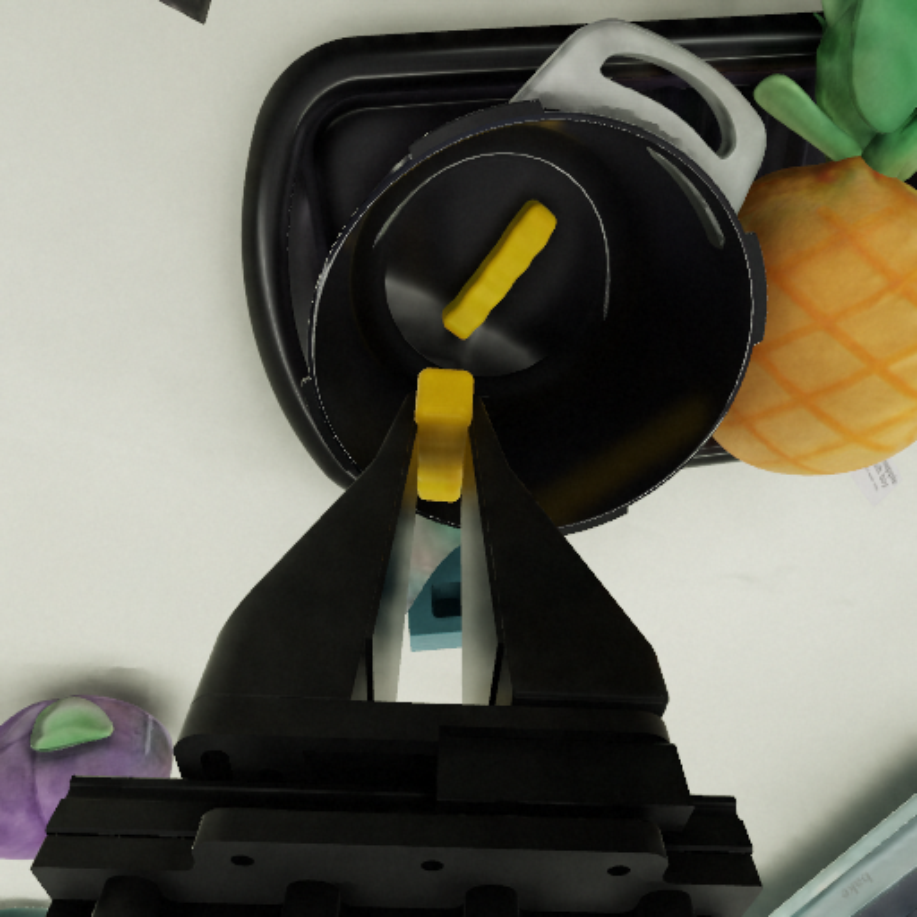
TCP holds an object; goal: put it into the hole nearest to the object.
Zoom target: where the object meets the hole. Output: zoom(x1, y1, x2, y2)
zoom(270, 380, 600, 710)
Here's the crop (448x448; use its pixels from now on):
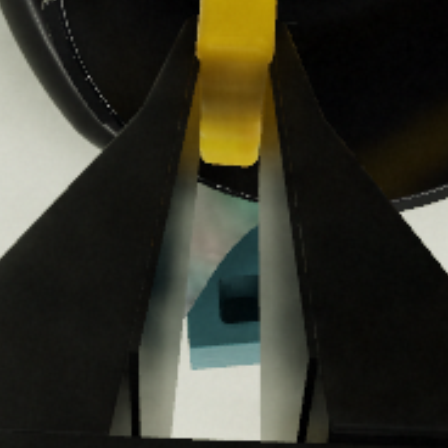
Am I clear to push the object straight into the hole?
No. Swing the object's rear end 3° up in the image, pivoting on its leading end. Roll it 8° counterclockwise, as seen from its rear end. Shift the object 6.3 mm right and 11.6 mm down in the image. Then push it straight in.
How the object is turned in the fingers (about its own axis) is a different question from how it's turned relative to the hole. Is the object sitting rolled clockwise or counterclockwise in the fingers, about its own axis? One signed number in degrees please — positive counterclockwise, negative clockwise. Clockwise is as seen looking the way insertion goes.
-1
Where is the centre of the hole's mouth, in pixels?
[242, 298]
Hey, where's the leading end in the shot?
[229, 141]
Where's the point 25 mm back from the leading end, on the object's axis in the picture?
[231, 91]
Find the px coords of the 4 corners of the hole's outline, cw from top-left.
[217, 277], [263, 273], [268, 320], [220, 324]
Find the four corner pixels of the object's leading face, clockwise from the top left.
[205, 114], [255, 118], [252, 169], [201, 165]
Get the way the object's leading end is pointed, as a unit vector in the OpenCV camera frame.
[-0.05, 0.40, 0.92]
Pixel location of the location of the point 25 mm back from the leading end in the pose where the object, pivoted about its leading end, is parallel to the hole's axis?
[232, 85]
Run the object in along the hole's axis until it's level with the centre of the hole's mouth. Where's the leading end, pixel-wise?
[221, 259]
